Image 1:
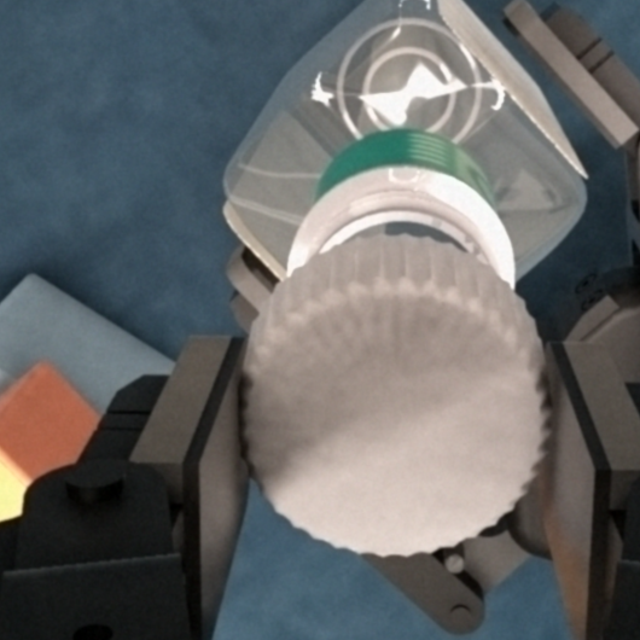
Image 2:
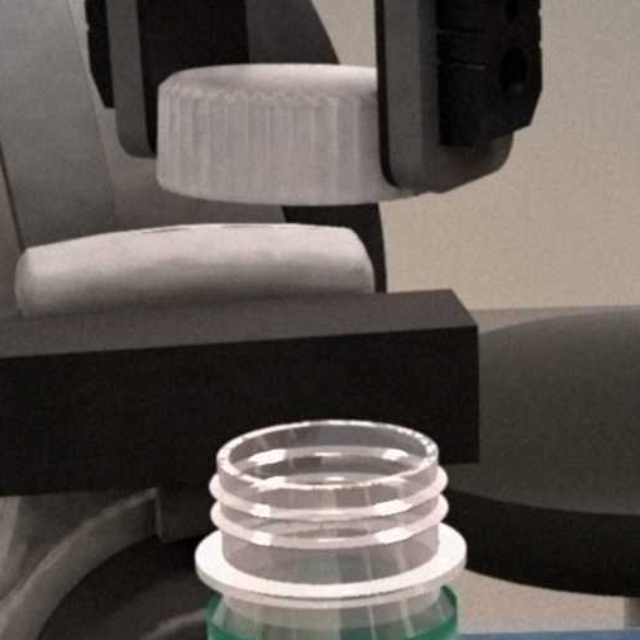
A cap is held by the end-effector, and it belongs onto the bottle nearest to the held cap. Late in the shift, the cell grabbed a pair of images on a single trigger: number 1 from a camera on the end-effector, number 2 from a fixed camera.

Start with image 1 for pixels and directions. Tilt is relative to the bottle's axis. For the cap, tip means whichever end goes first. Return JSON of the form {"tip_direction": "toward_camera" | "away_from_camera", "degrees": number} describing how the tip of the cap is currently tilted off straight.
{"tip_direction": "toward_camera", "degrees": 6}

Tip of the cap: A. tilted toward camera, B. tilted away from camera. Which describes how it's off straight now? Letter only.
A

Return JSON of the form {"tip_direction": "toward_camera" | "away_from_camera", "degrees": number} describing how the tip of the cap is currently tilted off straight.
{"tip_direction": "toward_camera", "degrees": 6}

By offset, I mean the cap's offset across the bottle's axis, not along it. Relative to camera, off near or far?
Near

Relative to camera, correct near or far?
Far

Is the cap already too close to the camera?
Yes
